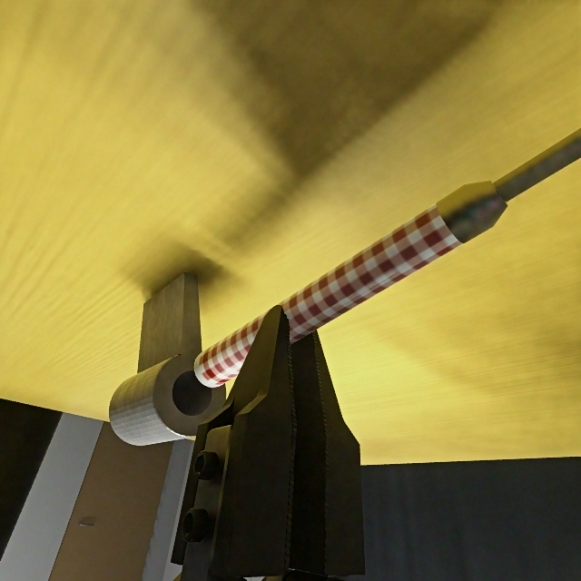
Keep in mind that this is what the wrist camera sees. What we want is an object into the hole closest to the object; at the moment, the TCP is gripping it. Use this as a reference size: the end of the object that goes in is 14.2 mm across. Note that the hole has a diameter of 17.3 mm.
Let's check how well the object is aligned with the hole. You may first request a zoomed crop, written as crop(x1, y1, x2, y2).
crop(140, 320, 270, 450)
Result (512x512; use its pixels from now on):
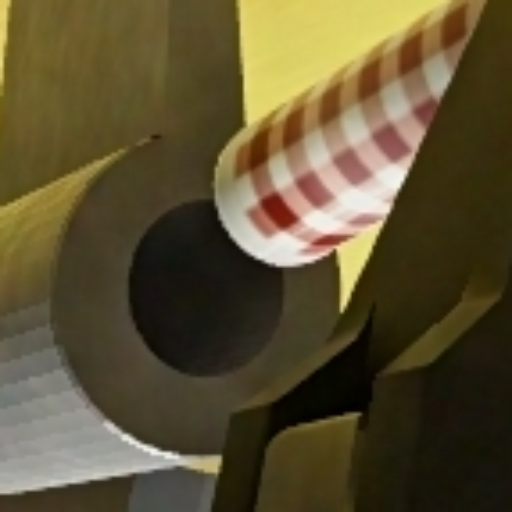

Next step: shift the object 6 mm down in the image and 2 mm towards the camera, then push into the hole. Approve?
Not yet. Swing the object's back end 7° down in the image, pivoting on its leading end. Then make that move, and guide it straight in.
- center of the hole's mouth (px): (209, 286)
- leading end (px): (271, 199)
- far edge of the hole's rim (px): (280, 260)
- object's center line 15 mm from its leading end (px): (359, 145)
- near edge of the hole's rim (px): (131, 315)
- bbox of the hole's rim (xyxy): [128, 199, 284, 376]
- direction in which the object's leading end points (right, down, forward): [-0.66, 0.46, 0.59]
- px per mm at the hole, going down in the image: 10.1
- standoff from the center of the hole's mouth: 12 mm
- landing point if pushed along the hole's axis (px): (205, 224)
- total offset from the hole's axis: 6 mm
